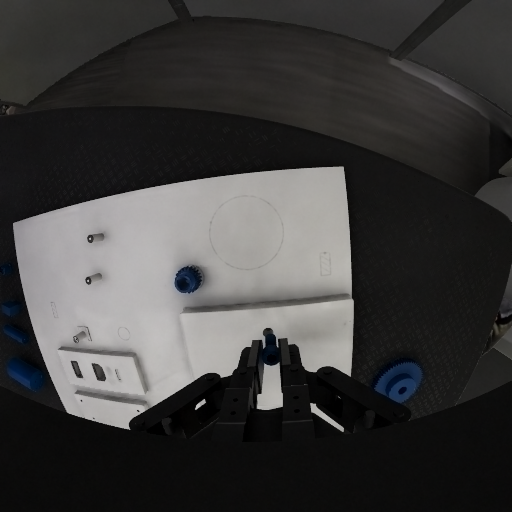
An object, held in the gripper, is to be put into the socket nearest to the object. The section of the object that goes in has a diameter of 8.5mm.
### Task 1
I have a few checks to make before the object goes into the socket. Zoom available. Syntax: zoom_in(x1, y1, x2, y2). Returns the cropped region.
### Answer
zoom_in(230, 280, 330, 380)
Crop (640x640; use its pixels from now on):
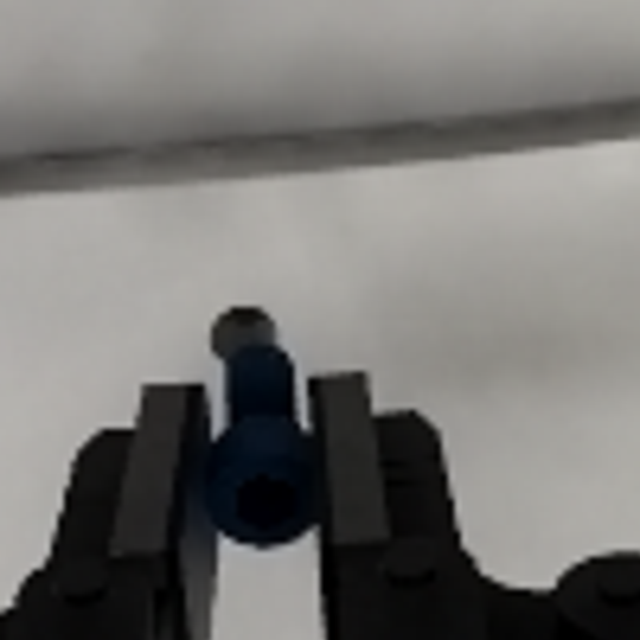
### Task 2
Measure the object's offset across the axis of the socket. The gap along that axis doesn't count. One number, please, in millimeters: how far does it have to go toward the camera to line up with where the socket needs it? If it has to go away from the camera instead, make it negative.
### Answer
-4.1 mm
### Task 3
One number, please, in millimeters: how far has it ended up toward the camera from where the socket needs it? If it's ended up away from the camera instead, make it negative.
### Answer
+4.1 mm
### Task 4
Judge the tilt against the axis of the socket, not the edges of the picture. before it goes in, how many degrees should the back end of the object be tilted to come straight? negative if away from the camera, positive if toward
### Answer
+4°
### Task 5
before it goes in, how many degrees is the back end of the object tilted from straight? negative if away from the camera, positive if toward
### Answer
-4°
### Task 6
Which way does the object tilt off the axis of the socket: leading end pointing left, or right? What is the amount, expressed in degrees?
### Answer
0 degrees
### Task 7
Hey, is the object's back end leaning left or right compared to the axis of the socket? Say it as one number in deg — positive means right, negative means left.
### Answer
0
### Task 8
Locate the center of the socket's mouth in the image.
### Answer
[244, 338]
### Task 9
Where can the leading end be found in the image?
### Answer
[259, 369]
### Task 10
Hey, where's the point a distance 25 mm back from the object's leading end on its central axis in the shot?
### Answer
[263, 484]
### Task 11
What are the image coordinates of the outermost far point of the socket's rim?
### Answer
[245, 368]
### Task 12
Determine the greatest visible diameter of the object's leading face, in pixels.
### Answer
68 px
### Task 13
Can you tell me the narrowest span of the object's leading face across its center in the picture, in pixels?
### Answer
57 px
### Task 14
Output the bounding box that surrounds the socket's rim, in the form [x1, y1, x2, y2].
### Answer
[210, 307, 278, 368]
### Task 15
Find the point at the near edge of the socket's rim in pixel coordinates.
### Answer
[243, 307]
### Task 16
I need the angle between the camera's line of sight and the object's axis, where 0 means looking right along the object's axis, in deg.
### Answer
31 degrees
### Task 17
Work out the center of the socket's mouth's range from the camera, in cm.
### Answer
22.4 cm
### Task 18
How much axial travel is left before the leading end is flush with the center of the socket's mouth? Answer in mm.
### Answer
17.8 mm
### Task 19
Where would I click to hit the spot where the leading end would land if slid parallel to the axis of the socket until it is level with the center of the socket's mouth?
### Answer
[257, 309]
